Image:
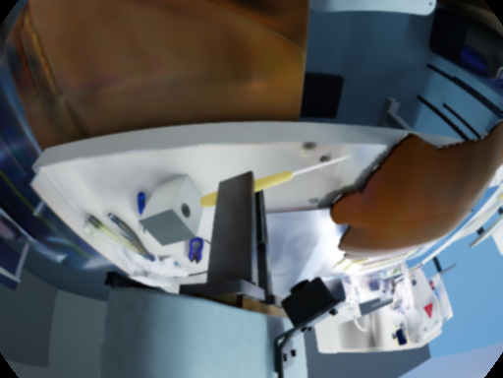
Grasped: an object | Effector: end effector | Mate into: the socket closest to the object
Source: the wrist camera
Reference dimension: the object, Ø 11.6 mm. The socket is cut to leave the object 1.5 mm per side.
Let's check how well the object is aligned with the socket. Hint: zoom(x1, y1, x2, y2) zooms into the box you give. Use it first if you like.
zoom(160, 150, 260, 250)
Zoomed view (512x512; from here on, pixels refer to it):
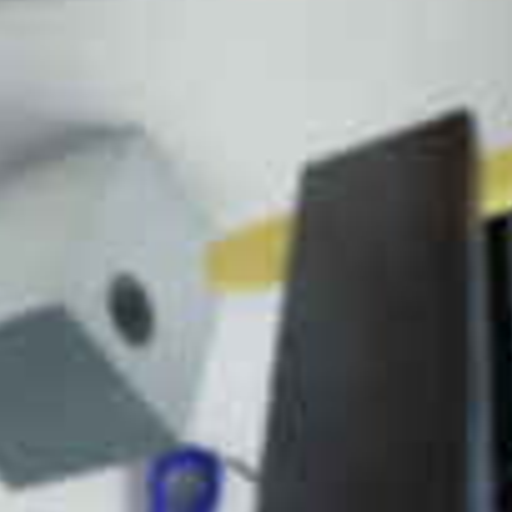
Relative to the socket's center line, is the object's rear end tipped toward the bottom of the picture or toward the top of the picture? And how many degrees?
1° down
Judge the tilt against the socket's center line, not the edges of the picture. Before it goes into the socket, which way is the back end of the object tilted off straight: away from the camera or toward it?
The back end is tilted 5° toward the camera.
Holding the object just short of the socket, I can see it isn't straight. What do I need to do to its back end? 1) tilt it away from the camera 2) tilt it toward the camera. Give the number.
1
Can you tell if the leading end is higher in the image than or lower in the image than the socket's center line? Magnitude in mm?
1.8 mm higher
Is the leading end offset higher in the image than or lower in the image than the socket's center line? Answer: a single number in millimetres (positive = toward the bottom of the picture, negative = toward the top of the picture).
-1.8
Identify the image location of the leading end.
[211, 272]
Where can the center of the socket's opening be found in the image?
[131, 309]
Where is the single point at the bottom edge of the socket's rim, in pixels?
[144, 347]
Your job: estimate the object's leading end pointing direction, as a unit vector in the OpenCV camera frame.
[-0.90, 0.28, 0.32]
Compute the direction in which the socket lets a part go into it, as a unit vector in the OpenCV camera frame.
[-0.92, 0.31, 0.23]
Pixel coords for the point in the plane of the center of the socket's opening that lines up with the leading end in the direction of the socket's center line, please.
[120, 303]
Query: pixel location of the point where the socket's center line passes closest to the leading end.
[221, 279]
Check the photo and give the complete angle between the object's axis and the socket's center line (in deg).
5
